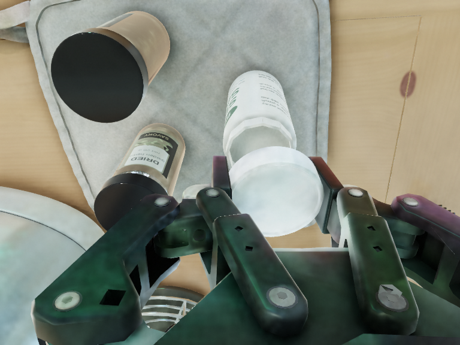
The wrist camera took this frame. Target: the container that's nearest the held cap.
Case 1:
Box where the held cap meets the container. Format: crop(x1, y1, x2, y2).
crop(180, 90, 340, 250)
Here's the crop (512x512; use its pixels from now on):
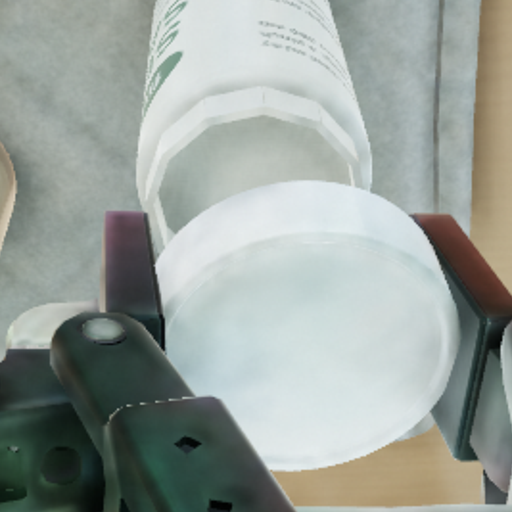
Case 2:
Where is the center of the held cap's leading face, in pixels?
(292, 306)
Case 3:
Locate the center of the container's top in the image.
(255, 208)
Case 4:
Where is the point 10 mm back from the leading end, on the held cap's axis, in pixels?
(302, 352)
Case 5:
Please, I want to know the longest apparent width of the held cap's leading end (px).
299
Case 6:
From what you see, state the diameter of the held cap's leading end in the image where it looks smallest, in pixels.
231
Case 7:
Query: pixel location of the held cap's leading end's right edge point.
(441, 282)
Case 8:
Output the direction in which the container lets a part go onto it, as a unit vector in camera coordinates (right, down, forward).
[0.02, -0.52, 0.85]
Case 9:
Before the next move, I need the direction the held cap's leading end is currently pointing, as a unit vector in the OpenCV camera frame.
[-0.05, -0.58, 0.81]
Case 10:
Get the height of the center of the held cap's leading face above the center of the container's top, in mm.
29.3
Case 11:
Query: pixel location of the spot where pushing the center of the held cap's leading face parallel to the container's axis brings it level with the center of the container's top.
(277, 206)
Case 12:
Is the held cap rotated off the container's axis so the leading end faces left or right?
Left
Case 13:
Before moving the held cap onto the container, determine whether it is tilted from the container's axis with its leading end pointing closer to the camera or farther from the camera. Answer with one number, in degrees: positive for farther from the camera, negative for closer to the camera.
-5
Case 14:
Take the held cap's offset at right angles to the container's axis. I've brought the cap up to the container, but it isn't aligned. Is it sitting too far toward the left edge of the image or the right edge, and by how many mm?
The right edge, 3.6 mm
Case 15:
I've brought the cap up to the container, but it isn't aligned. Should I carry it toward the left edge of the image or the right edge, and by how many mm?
The left edge, 3.6 mm
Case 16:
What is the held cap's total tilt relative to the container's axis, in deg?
6
